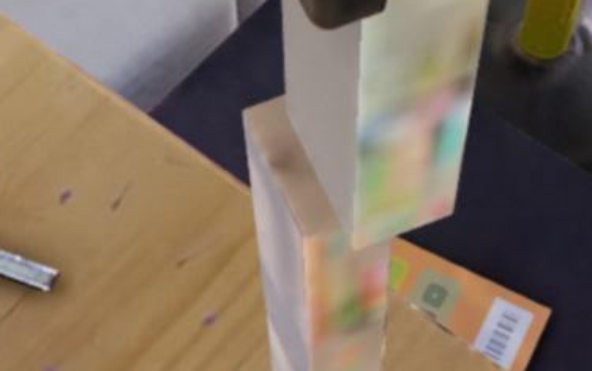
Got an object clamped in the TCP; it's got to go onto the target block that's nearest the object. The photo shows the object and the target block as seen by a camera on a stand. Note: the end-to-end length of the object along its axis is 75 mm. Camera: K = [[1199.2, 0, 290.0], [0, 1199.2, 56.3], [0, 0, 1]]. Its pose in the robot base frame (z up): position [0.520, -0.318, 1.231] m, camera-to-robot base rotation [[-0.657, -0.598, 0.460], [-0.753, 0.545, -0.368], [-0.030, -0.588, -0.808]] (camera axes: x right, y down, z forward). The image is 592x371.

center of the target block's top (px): [317, 154]
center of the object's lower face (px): [367, 161]
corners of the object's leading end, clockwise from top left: [284, 111], [378, 79], [454, 215], [354, 253]
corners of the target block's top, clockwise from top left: [239, 108], [328, 75], [399, 203], [304, 240]
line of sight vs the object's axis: 32.2 deg
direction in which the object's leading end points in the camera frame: [0.02, 0.60, 0.80]
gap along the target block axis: 10.0 mm
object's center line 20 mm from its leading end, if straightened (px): [370, 80]
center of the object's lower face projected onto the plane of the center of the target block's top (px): [365, 197]
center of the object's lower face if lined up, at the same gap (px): [316, 118]
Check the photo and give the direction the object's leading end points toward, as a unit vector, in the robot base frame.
[-0.01, 0.02, -1.00]
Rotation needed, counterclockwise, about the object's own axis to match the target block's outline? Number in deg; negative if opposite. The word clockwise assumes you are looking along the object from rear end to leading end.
+1.0
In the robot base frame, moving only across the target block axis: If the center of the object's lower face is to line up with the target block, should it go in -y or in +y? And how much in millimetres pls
0.4 mm +y
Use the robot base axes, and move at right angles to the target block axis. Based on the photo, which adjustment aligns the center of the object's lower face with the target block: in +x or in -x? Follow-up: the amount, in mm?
10.3 mm +x
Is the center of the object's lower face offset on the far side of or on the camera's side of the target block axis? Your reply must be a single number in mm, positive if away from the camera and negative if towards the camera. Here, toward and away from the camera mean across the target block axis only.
-7.3
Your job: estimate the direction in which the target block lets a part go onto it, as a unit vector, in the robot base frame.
[0.00, 0.00, -1.00]
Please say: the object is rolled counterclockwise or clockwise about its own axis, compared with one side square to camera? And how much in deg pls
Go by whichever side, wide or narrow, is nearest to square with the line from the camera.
26.9 deg counterclockwise
